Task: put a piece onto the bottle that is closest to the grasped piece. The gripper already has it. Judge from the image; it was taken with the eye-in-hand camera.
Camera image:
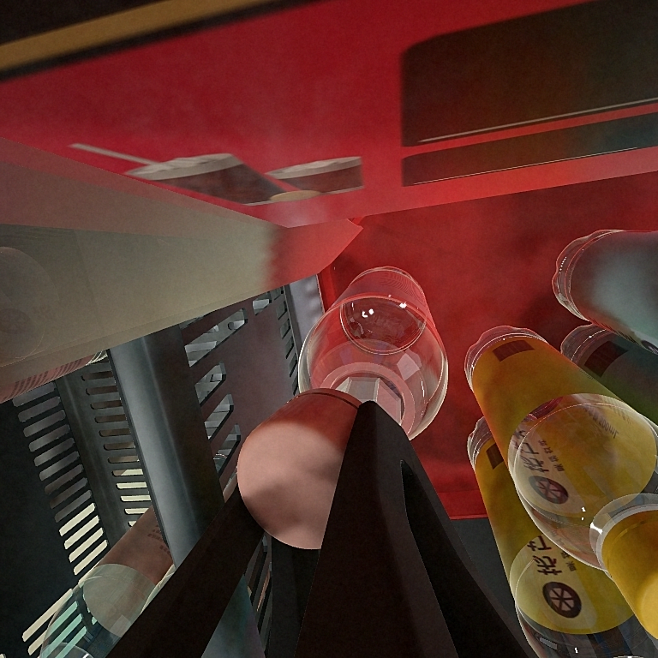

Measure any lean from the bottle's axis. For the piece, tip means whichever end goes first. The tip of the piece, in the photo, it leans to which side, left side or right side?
right
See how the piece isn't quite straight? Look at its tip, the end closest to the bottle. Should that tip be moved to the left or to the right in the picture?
Left
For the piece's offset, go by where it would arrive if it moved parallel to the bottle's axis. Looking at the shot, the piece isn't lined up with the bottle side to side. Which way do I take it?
Right
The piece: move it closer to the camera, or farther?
Farther
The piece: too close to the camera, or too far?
Too close
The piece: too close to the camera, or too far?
Too close
